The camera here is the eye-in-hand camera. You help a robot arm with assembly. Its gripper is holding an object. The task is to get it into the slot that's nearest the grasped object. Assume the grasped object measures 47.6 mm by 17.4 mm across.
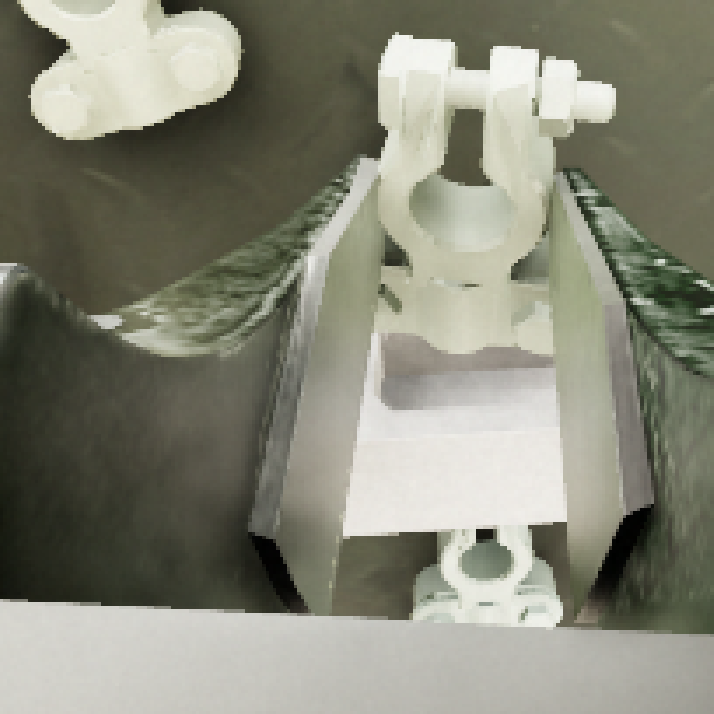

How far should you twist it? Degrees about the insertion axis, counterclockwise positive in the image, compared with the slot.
+12
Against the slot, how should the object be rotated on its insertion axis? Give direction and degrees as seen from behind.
Anticlockwise 12°
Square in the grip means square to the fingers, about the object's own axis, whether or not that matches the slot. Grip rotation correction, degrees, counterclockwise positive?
+6°
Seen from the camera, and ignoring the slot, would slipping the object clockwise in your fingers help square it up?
No
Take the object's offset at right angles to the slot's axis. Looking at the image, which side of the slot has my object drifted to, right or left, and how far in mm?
Left, 7 mm
